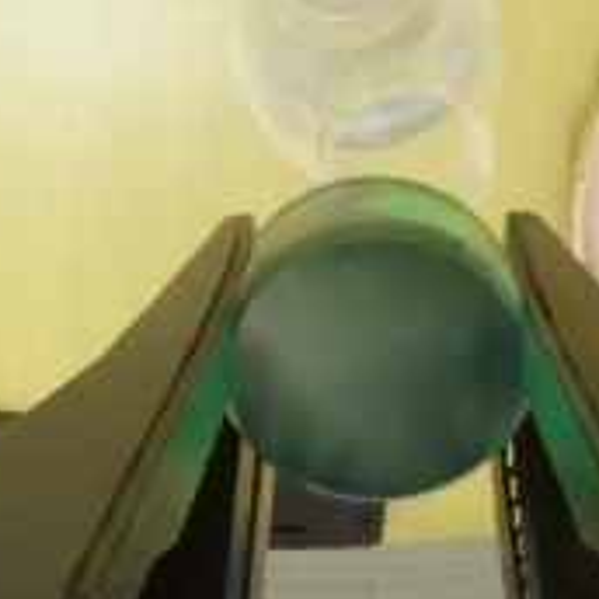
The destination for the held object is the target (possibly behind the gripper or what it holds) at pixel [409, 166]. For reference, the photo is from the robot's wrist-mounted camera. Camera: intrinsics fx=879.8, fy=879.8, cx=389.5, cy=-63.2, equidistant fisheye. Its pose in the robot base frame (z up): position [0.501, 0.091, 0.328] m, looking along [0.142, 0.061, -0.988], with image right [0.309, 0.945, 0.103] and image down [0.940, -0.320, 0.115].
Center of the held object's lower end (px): (375, 311)
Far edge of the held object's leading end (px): (407, 432)
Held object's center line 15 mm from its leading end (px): (377, 362)
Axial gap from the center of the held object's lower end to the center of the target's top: 26.5 mm
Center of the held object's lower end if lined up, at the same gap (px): (439, 253)

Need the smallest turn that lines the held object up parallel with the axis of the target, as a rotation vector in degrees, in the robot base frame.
[0, 12, 0]

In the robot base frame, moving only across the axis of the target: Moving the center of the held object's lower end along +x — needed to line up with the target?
No

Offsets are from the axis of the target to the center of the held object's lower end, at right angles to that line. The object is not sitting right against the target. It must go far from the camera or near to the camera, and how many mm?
Near to the camera, by 5.4 mm.

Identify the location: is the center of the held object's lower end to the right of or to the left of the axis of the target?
Left

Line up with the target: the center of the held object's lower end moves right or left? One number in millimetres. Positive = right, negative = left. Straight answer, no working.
8.5

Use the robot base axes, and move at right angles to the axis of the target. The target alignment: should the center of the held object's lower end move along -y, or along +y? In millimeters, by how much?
+y, 9.0 mm

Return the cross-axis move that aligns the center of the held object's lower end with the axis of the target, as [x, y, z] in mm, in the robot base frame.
[-4.6, 9.0, 0.0]

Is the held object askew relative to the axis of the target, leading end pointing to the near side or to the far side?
Far side
